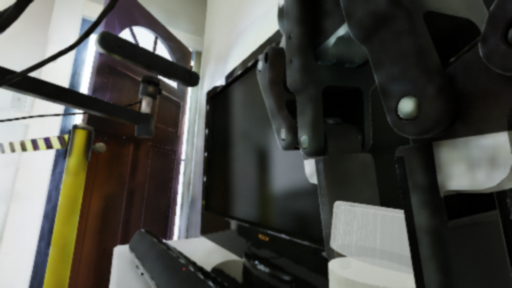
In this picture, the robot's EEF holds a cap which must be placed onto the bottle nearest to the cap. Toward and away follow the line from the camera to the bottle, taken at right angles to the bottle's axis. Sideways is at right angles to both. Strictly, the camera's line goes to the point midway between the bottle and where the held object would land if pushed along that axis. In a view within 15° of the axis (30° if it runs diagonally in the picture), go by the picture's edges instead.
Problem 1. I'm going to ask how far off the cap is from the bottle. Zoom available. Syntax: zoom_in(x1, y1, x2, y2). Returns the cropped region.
zoom_in(270, 48, 510, 288)
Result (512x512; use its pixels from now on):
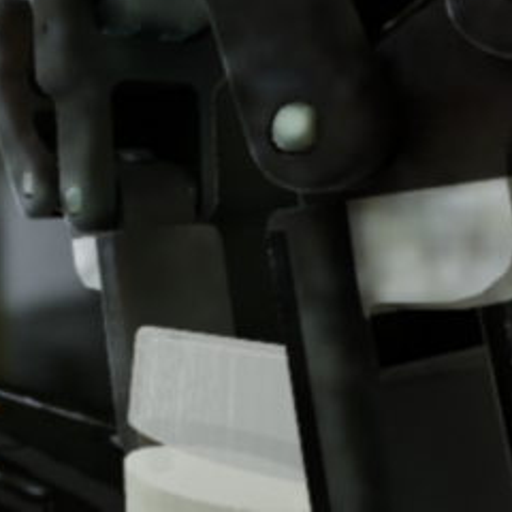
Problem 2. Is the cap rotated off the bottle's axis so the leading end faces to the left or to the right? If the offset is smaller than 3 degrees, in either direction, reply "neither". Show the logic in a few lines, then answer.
Leading end at (243, 445)
10 mm back along its center line: (246, 367)
If it were straight, that would be at (237, 366)
The difference has a component of 8.7 px to the right
At about 8.43 px/mm, that's 8.7 / 8.43 = 1.0 mm
Its upper end leans asin(1.0 / 10) = 6° that way, so its leading end points to the left
So: left
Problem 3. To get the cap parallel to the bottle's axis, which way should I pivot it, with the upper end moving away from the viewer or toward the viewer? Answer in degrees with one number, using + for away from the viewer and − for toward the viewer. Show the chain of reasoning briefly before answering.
If it were straight, the cap would be seen about 76° from end-on
It's seen about 80° from end-on
Its upper end leans 80 - 76 = 4° away from the viewer, so its leading end points toward the viewer
So: -4
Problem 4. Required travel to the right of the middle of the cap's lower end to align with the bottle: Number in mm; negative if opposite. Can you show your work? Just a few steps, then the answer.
Leading end at (243, 445), bottle at (217, 471)
Gap along the axis ≈ 3.9 mm
Pushed straight on, it lands at (246, 477)
Its miss has a component of 28.9 px to the right
Scale that way ≈ 8.67 px/mm
Offset = 28.9 / 8.67 = 3.3 mm
So: -3.3
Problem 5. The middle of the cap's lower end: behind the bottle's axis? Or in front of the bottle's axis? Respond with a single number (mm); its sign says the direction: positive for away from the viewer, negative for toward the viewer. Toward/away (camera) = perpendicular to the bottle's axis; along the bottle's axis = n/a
-0.3
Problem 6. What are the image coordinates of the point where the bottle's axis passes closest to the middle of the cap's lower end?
(215, 441)
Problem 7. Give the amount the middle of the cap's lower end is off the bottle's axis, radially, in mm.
3.4 mm
